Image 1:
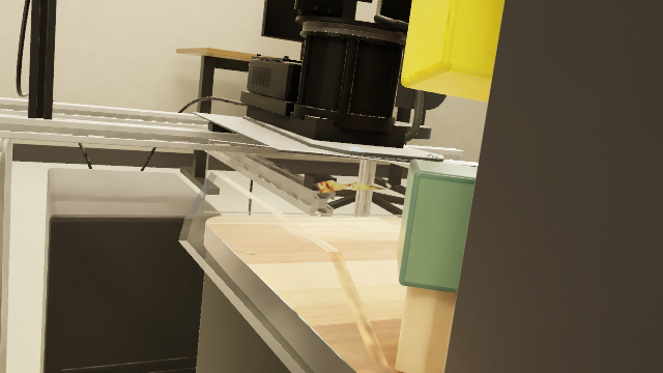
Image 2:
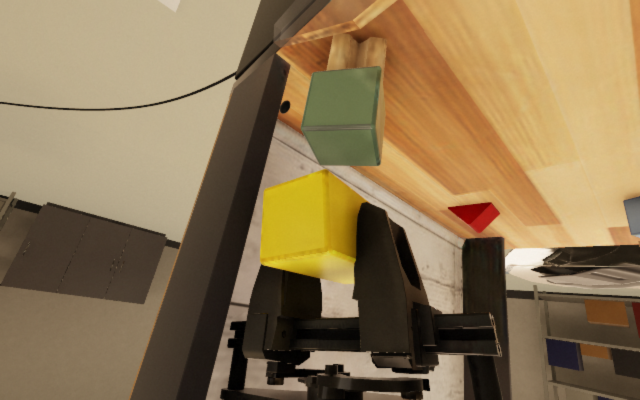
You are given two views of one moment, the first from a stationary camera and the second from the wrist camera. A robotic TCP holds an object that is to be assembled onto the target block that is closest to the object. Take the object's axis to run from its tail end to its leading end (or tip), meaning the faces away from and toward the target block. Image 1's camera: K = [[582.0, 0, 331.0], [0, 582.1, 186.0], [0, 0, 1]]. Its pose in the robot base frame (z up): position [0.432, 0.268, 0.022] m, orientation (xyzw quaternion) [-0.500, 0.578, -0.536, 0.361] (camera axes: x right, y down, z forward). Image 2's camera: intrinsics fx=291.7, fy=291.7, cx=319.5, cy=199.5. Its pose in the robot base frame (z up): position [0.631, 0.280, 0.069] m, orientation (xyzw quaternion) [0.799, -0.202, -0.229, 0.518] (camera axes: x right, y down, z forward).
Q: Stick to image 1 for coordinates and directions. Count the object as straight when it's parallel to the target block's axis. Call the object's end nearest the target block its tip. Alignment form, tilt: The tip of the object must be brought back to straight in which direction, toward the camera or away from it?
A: The tip must be brought back 10° away from the camera.
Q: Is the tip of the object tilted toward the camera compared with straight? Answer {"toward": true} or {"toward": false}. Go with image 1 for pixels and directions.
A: {"toward": true}
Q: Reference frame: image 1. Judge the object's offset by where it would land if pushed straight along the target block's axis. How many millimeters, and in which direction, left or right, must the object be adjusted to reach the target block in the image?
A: 12 mm, left
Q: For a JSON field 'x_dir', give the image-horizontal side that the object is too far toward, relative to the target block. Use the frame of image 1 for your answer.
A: right
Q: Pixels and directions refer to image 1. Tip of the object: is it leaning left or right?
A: Right.
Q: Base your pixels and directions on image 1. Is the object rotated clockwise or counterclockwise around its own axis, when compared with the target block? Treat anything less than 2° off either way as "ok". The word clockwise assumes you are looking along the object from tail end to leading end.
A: Counterclockwise
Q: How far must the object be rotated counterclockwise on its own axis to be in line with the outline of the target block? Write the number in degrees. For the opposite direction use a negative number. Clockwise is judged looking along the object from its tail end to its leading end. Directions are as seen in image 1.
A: -19
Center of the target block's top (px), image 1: (467, 170)
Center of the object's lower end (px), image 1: (529, 99)
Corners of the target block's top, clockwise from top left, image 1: (410, 157), (513, 171), (537, 186), (413, 170)
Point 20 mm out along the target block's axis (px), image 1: (479, 94)
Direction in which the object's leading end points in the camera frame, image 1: [-0.13, 0.99, -0.01]
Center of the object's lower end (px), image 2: (335, 205)
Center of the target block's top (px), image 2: (342, 149)
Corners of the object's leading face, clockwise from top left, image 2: (262, 187), (326, 165), (392, 218), (341, 229)
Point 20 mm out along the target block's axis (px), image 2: (335, 193)
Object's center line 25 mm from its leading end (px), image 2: (338, 263)
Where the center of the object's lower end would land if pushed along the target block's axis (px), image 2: (342, 163)
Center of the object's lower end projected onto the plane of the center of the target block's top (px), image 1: (515, 177)
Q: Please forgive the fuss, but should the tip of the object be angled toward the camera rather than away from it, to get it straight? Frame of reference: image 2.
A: Yes
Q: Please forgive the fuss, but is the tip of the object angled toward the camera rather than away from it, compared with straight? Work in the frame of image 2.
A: No
